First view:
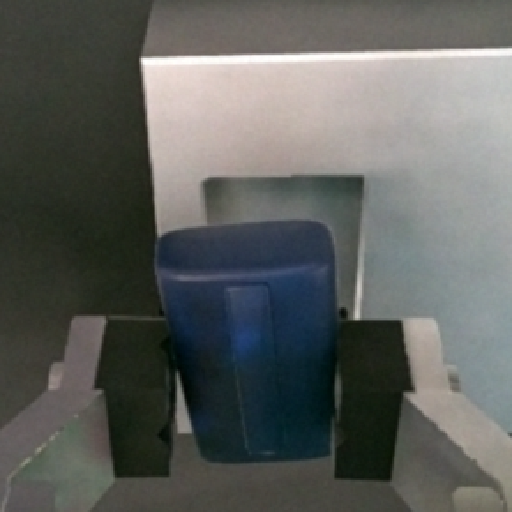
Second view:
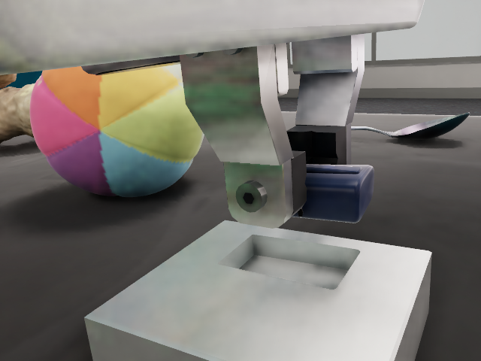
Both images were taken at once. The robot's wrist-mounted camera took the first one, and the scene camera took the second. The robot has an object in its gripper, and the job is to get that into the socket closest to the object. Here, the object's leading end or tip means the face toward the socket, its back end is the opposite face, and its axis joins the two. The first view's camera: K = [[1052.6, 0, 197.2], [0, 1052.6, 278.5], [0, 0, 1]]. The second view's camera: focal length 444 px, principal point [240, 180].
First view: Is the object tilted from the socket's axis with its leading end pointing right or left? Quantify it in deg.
0.1 degrees right
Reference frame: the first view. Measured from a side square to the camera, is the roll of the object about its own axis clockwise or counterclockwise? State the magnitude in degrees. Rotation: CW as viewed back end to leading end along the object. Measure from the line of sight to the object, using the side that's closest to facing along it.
6.2 degrees counterclockwise
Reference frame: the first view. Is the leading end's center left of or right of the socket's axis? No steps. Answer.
Left
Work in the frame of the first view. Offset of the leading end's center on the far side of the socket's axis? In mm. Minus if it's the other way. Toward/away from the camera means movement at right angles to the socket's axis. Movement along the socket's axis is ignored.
-4.3
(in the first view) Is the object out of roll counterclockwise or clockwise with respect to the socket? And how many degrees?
4.2 degrees counterclockwise
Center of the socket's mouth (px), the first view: [284, 277]
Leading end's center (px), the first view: [254, 319]
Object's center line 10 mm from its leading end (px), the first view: [254, 364]
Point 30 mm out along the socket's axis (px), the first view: [286, 405]
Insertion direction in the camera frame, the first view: [0.05, -0.62, 0.79]
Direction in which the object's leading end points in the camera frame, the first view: [0.05, -0.61, 0.79]
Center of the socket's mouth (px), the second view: [288, 257]
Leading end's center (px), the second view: [305, 207]
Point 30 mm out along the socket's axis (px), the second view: [284, 167]
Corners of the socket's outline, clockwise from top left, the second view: [215, 264], [254, 232], [361, 250], [335, 290]
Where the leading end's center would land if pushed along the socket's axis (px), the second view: [306, 253]
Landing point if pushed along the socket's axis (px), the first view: [256, 256]
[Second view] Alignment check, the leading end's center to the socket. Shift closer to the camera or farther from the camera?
Closer
